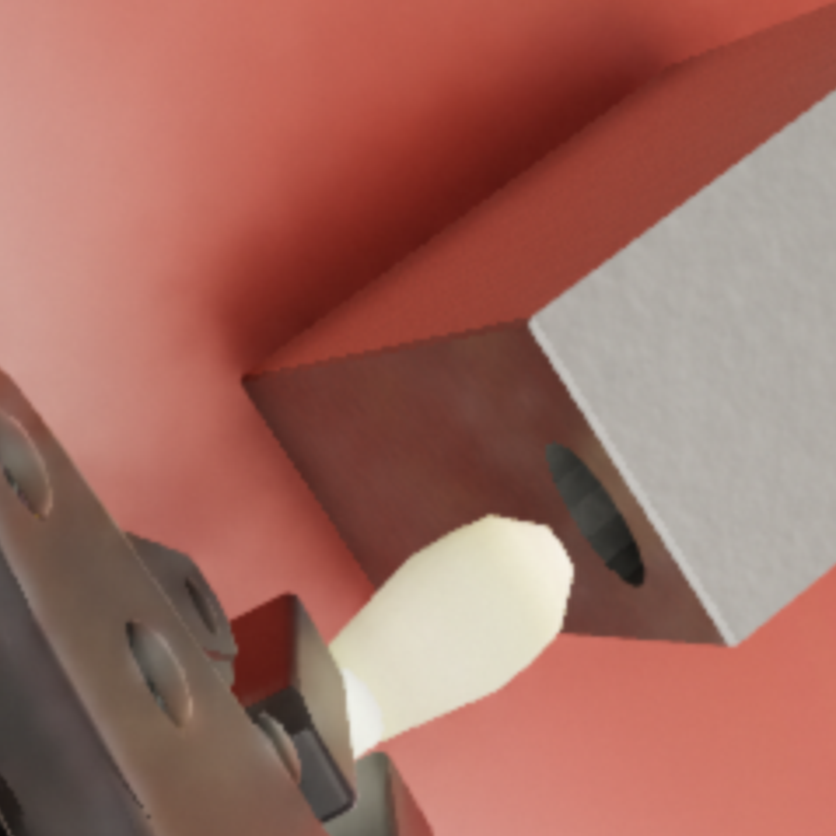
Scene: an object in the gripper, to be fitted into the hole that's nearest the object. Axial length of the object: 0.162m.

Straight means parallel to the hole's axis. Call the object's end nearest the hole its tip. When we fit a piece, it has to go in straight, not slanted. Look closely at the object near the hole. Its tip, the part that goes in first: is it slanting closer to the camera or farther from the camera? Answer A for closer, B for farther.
A
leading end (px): [557, 550]
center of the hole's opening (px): [595, 515]
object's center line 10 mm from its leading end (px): [442, 632]
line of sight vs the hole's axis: 67°
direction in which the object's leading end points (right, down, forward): [0.81, -0.56, 0.20]
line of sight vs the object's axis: 72°
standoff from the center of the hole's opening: 3.8 mm
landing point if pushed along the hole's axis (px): [597, 518]
